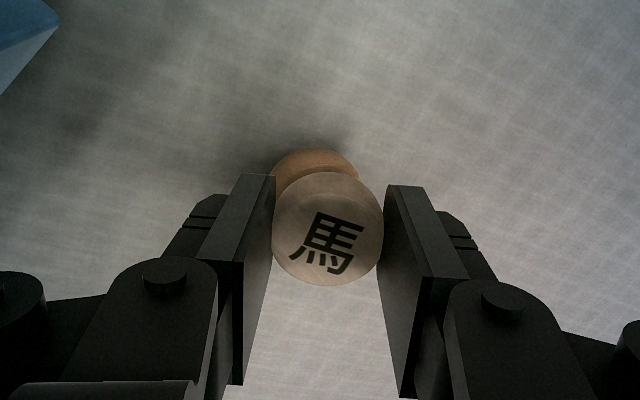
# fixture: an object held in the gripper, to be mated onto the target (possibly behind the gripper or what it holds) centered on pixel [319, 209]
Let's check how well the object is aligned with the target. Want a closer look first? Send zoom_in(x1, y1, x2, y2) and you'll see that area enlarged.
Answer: zoom_in(210, 80, 420, 290)
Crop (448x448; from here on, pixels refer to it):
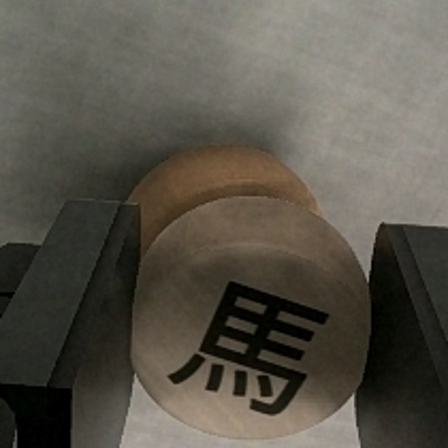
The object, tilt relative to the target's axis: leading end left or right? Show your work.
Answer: Leading end at [251, 292]
10 mm back along its center line: [249, 348]
If it were straight, that would be at [274, 349]
The difference has a component of 23.4 px left
At about 10.09 px/mm, that's 23.4 / 10.09 = 2.3 mm
Its rear end leans asin(2.3 / 10) = 13° that way, so its leading end points right
So: Right
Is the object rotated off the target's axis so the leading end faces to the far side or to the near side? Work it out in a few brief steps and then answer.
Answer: Leading end at [251, 292]
10 mm back along its center line: [249, 348]
If it were straight, that would be at [274, 349]
The difference has a component of 9.1 px to the near side
At about 7.66 px/mm, that's 9.1 / 7.66 = 1.2 mm
Its rear end leans asin(1.2 / 10) = 7° that way, so its leading end points to the far side
So: Far side
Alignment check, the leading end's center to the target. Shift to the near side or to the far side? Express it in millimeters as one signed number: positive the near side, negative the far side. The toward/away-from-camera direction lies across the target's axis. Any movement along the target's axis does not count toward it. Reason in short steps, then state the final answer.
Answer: Leading end at [251, 292], target at [232, 276]
Gap along the axis ≈ 7.4 mm
Pushed straight on, it lands at [235, 256]
Its miss has a component of 17.3 px to the near side
Scale that way ≈ 7.08 px/mm
Offset = 17.3 / 7.08 = 2.4 mm
So: -2.4
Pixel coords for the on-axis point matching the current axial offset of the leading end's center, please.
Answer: [247, 313]
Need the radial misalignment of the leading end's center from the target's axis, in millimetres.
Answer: 2.7 mm
